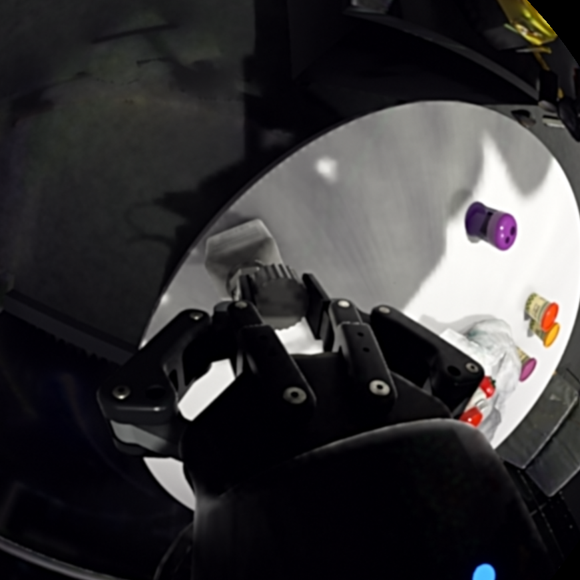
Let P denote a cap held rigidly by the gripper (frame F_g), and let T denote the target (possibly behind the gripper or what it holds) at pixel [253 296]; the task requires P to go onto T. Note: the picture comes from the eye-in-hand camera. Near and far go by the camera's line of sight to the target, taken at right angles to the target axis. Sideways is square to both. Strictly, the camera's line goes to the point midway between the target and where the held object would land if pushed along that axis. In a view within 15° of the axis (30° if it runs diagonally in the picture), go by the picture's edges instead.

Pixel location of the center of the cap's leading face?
[274, 290]
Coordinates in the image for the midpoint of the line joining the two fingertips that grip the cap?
[274, 288]
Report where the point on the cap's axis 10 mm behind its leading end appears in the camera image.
[277, 298]
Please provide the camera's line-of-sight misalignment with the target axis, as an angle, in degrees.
27
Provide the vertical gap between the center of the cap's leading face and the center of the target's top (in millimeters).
8.9
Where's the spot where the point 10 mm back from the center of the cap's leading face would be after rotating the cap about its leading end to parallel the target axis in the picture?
[277, 297]
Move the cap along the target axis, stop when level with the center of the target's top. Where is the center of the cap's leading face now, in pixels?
[271, 283]
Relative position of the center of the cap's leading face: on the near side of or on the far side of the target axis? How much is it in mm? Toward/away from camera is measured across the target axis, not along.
4.4 mm to the near side
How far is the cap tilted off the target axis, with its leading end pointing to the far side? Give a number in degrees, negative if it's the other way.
0
